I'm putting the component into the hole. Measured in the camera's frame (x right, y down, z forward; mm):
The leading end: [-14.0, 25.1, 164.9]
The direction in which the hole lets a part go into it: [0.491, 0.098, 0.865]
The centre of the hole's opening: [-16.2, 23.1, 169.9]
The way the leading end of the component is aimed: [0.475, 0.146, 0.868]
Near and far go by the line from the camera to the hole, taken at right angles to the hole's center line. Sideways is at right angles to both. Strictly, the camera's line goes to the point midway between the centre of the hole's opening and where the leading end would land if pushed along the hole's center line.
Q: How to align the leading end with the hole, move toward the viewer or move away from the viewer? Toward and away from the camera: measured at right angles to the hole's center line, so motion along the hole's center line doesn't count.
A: Away
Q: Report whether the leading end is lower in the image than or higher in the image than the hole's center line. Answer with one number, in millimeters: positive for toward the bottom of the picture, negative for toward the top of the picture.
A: 2.7
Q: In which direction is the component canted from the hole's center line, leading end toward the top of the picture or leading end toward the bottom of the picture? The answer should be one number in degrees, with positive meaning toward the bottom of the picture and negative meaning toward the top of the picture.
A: 3
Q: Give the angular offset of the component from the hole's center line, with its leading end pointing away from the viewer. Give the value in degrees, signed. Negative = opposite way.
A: 1
